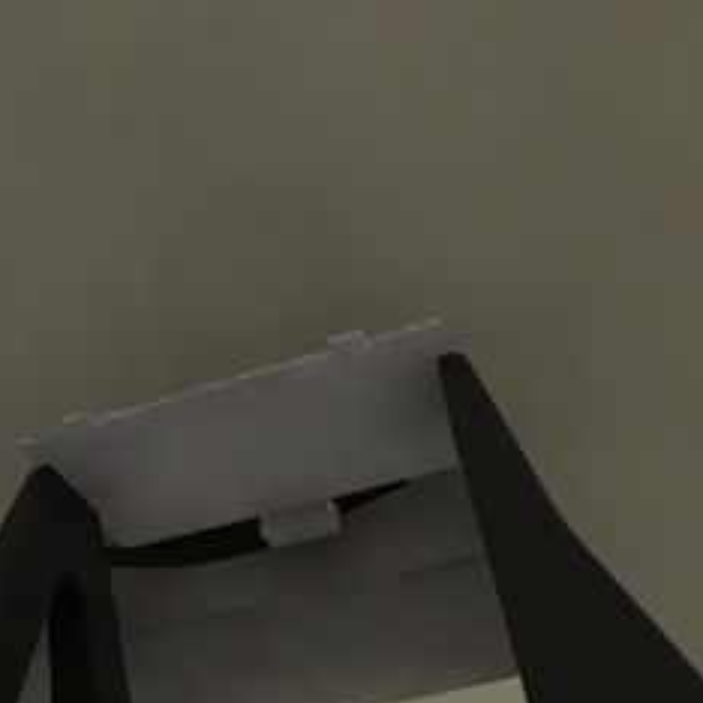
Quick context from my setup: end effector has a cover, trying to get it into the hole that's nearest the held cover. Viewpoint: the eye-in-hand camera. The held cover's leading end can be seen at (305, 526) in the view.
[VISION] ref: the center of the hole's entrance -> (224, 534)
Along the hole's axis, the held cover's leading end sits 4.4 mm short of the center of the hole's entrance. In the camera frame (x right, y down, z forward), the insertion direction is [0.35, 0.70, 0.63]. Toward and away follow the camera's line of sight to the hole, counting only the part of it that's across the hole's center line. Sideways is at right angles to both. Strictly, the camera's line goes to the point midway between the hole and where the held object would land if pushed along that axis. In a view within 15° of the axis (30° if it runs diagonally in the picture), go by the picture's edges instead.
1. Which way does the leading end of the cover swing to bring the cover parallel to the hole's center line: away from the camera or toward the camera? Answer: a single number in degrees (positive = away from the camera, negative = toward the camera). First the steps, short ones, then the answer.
If it were straight, the cover would be seen about 45° from end-on
It's seen about 34° from end-on
Its back end leans 45 - 34 = 11° toward the camera, so its leading end points away from the camera
Answer: -11
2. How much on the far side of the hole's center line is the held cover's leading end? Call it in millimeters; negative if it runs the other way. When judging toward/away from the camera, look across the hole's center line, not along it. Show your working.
Leading end at (305, 526), hole at (224, 534)
Gap along the axis ≈ 4.4 mm
Pushed straight in, it lands at (314, 543)
Its miss has a component of 52.8 px toward the camera
Scale that way ≈ 4.3 px/mm
Offset = 52.8 / 4.3 = 12.3 mm
Answer: -12.3
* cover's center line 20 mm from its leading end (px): (259, 459)
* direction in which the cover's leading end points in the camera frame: [0.34, 0.55, 0.76]
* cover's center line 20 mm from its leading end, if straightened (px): (259, 438)
